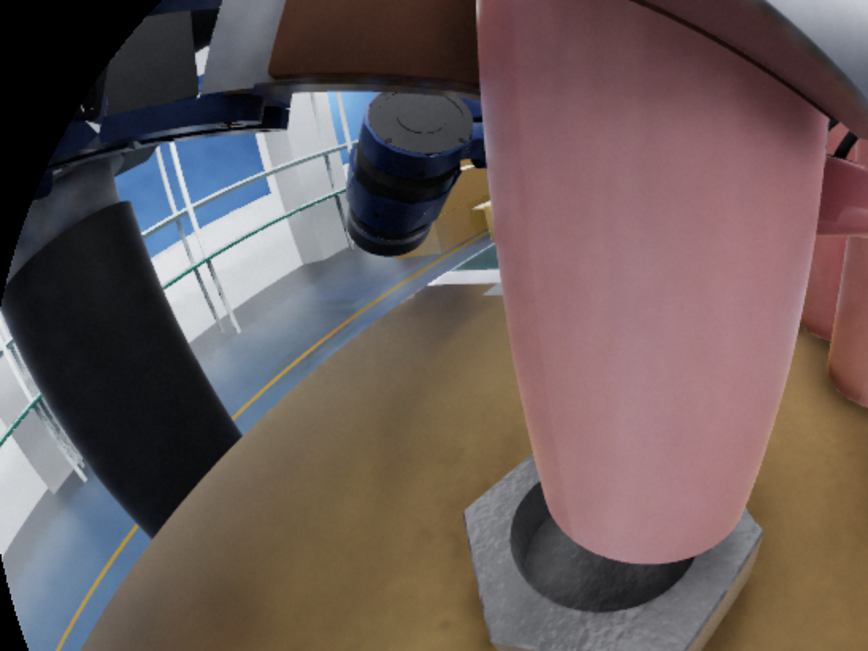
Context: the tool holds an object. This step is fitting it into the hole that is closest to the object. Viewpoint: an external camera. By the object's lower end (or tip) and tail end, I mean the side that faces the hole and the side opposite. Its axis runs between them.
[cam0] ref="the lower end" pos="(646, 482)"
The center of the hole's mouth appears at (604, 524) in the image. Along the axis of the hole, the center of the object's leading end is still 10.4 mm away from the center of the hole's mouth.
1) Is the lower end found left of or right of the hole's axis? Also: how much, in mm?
8 mm right

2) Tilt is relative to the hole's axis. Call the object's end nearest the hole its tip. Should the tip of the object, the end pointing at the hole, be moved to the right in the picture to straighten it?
Yes

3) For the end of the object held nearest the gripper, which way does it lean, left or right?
right

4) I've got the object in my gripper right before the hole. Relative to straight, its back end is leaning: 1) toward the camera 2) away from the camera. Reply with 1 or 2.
2

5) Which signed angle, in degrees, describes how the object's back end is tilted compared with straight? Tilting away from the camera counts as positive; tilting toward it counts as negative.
+3°
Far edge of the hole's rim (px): (600, 456)
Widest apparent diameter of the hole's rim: 193 px
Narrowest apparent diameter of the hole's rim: 155 px
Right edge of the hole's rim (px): (700, 513)
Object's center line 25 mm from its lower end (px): (651, 357)
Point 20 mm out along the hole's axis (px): (592, 450)
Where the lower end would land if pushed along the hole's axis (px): (647, 517)
